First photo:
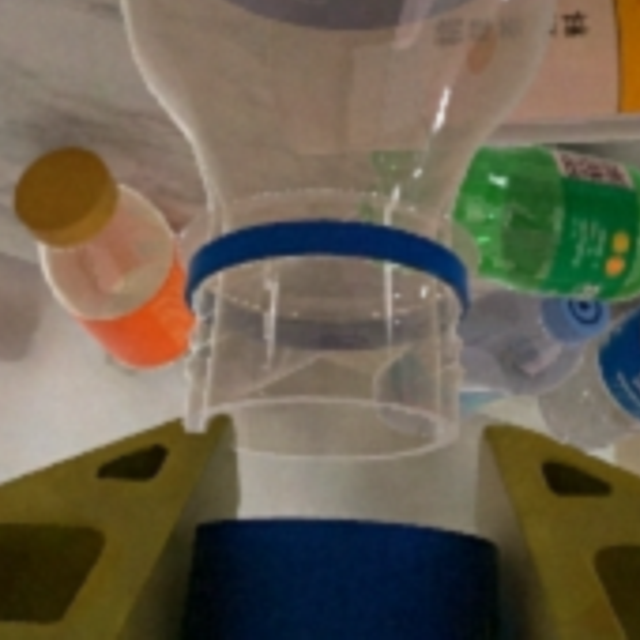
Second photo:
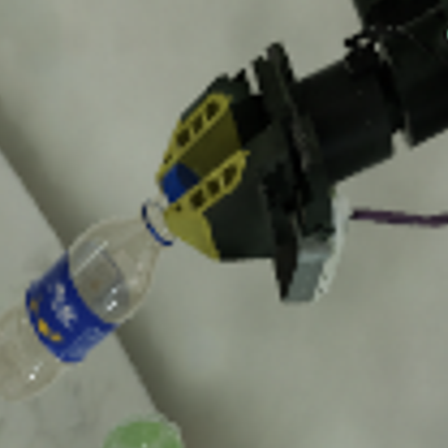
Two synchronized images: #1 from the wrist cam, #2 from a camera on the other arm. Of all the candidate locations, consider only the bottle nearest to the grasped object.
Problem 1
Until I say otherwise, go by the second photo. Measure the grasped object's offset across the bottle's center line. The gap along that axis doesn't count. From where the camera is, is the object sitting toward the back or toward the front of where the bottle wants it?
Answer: front
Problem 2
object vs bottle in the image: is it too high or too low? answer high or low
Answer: high
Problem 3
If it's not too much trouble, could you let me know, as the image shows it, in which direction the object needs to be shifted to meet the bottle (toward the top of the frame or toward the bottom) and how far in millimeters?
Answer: Toward the bottom of the frame, 2.7 mm
